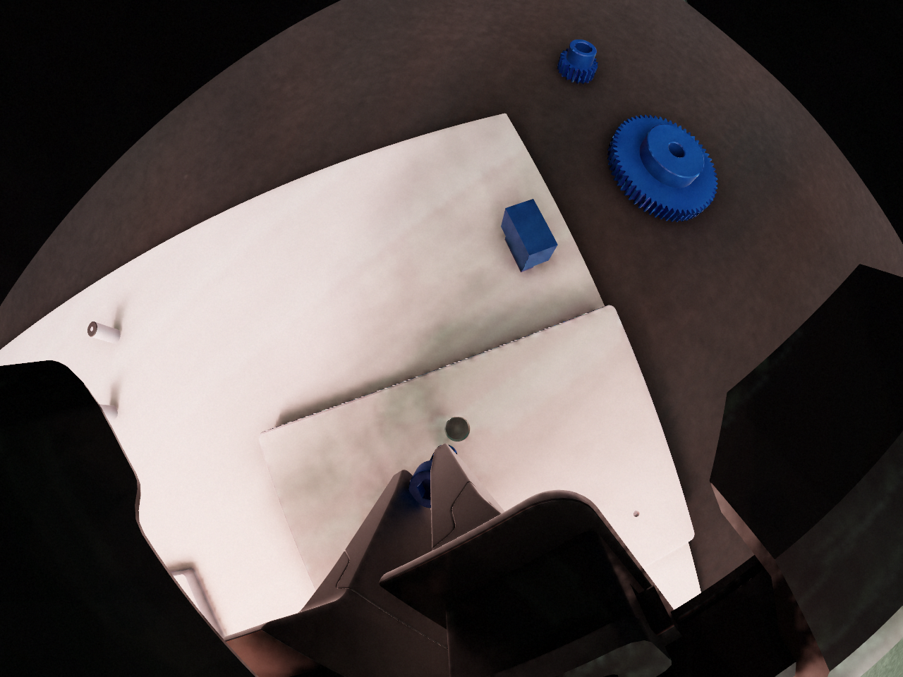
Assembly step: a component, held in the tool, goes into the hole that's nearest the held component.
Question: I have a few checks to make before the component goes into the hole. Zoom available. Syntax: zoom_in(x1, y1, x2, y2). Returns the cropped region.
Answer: zoom_in(390, 400, 500, 510)
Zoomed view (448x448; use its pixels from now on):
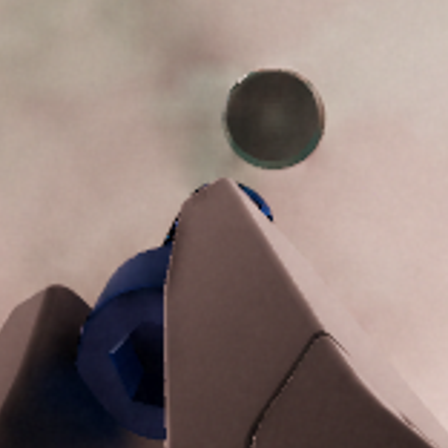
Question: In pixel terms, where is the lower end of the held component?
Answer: (227, 222)
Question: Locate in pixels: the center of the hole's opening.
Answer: (274, 118)
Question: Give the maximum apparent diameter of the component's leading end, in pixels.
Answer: 95
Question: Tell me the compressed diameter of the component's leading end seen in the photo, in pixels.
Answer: 86
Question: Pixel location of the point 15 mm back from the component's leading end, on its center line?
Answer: (196, 292)
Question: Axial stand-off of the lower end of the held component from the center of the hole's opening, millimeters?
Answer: Hard to tell from nearly end-on: roughly 0 to 9 mm. A look from the side would help.
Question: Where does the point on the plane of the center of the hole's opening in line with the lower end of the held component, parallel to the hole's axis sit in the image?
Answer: (227, 217)
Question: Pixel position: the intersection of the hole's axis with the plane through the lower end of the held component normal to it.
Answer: (274, 119)
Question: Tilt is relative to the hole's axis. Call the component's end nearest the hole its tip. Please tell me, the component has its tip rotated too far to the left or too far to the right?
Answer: Too far to the right.
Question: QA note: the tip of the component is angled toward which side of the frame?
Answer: Right
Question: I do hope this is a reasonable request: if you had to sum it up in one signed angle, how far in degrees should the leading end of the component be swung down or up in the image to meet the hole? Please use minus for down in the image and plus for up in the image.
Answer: -17°
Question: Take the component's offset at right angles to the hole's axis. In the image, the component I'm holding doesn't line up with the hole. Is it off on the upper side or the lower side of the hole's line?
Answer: lower
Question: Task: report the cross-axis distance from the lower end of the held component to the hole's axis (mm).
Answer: 9.8
